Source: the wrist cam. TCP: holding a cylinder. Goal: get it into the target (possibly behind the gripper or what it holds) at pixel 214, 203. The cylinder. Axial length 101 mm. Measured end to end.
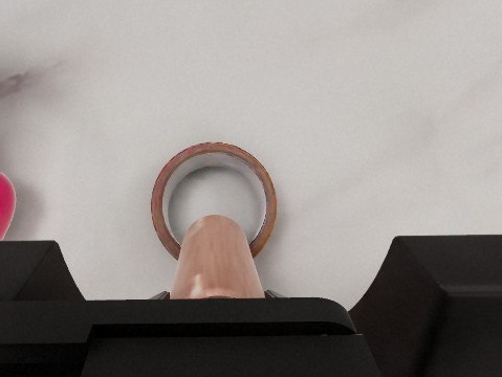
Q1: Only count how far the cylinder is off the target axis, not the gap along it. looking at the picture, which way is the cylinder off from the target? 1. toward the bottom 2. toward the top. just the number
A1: 1

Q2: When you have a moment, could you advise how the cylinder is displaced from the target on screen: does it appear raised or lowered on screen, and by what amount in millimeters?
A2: Lowered, 30.7 mm

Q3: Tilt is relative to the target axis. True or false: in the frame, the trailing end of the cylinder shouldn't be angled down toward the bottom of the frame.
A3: True

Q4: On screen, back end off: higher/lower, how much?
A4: Lower, 22°

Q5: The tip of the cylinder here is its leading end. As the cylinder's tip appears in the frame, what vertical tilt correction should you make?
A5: Tip tilted down
